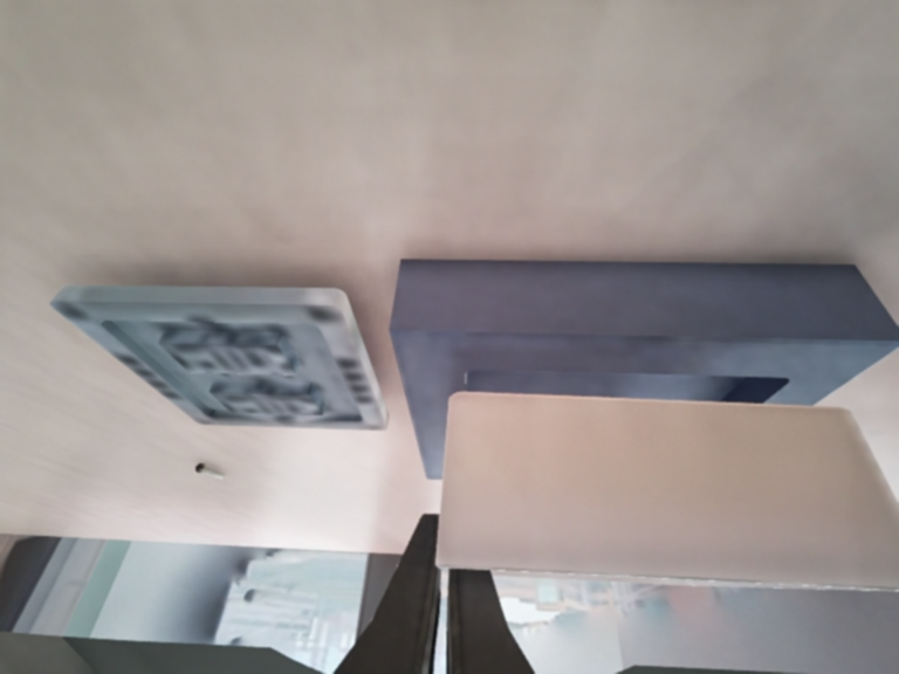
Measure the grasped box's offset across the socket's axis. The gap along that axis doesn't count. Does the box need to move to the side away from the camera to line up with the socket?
Yes
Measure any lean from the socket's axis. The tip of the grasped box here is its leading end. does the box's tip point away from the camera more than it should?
no
